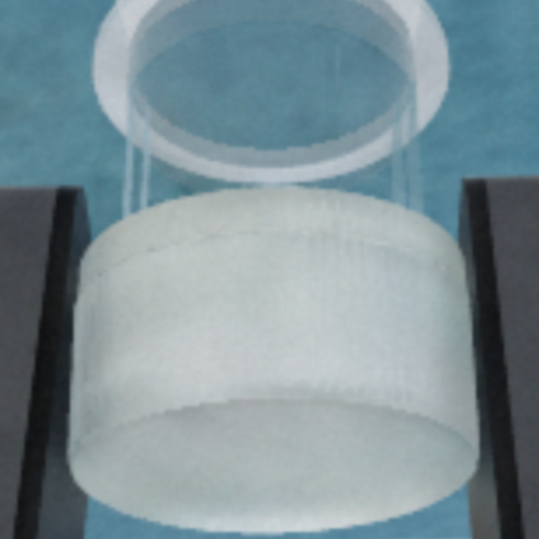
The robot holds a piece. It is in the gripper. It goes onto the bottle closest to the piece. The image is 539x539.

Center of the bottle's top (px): (272, 238)
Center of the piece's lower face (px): (273, 271)
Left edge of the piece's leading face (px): (80, 274)
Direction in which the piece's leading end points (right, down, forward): [-0.03, -0.84, 0.53]
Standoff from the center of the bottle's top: 4 mm
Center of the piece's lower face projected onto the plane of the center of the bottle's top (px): (272, 225)
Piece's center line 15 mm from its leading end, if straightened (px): (273, 438)
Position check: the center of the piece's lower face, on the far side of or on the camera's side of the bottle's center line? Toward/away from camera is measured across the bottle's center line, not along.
Camera's side
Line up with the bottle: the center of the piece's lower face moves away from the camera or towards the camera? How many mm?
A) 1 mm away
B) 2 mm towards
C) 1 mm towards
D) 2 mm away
D
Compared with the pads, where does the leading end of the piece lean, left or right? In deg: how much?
Left, 0.5°
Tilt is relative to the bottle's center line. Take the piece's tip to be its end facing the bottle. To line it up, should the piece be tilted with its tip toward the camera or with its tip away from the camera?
Tilt it 10.2° with its tip away from the camera.
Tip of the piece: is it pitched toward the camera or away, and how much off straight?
Toward, 10.2°
